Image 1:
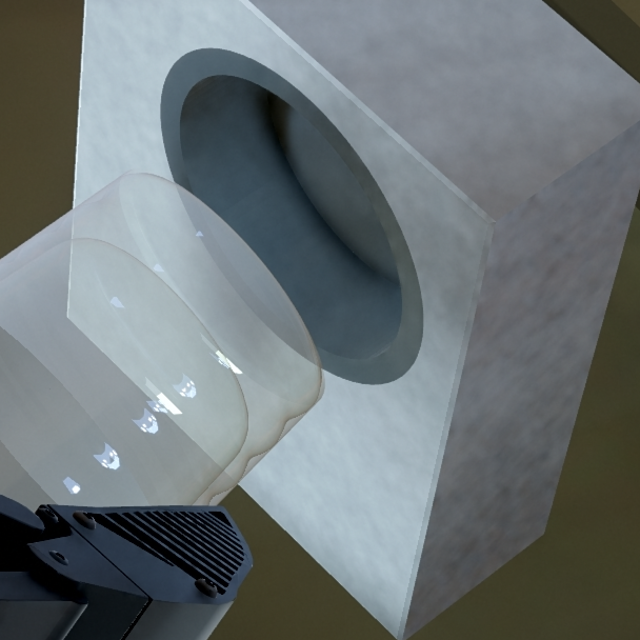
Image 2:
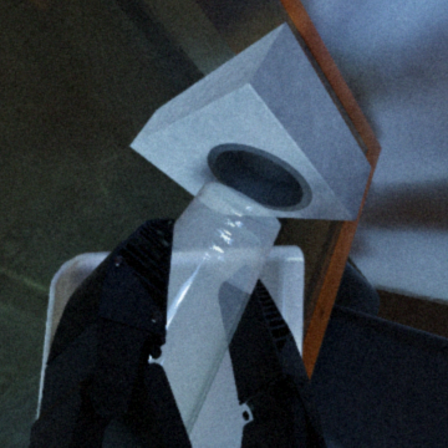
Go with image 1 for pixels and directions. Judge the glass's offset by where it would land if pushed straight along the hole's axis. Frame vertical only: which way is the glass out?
Toward the bottom

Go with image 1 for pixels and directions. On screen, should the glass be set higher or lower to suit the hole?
higher

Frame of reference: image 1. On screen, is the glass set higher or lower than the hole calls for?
lower

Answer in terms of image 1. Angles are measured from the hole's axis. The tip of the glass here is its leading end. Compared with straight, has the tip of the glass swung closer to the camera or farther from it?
closer

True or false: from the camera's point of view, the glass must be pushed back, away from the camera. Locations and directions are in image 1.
False

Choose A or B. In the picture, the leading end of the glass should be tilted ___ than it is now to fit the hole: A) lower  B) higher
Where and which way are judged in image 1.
A

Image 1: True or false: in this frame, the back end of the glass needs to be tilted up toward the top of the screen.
True

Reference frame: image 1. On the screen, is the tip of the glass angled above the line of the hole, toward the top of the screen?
Yes
